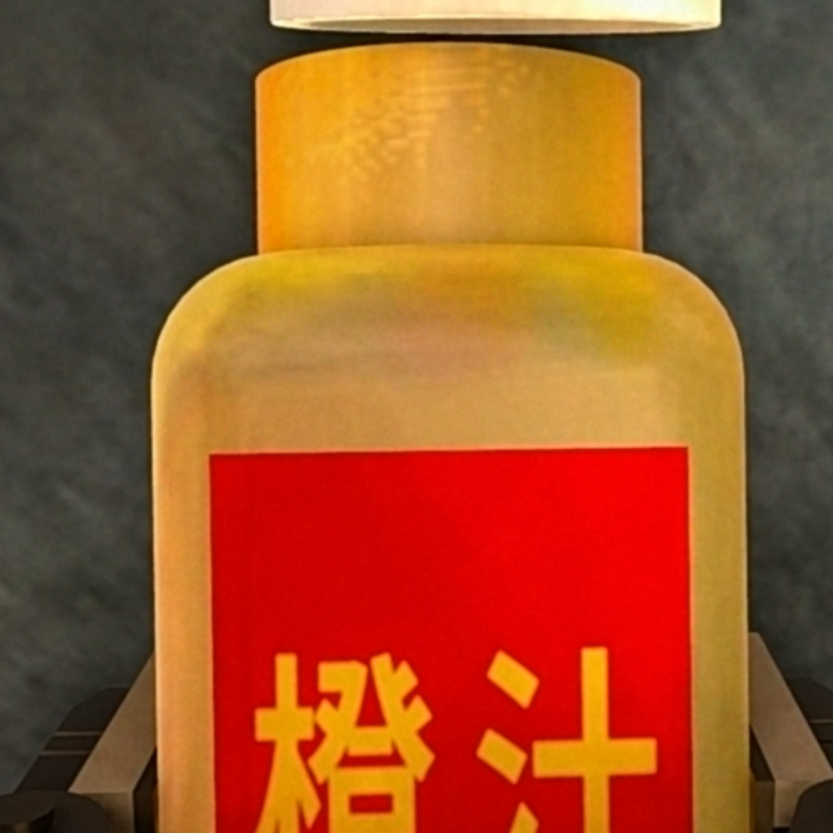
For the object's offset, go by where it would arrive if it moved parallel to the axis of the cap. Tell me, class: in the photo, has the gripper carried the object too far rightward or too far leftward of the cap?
It has carried it too far leftward.
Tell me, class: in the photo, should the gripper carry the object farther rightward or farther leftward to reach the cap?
It should carry it farther rightward.
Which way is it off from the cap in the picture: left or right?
Left
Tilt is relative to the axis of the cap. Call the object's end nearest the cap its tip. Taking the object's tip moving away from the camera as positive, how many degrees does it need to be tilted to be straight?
-12°
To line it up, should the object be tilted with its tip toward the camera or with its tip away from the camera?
Tilt it 12° with its tip toward the camera.
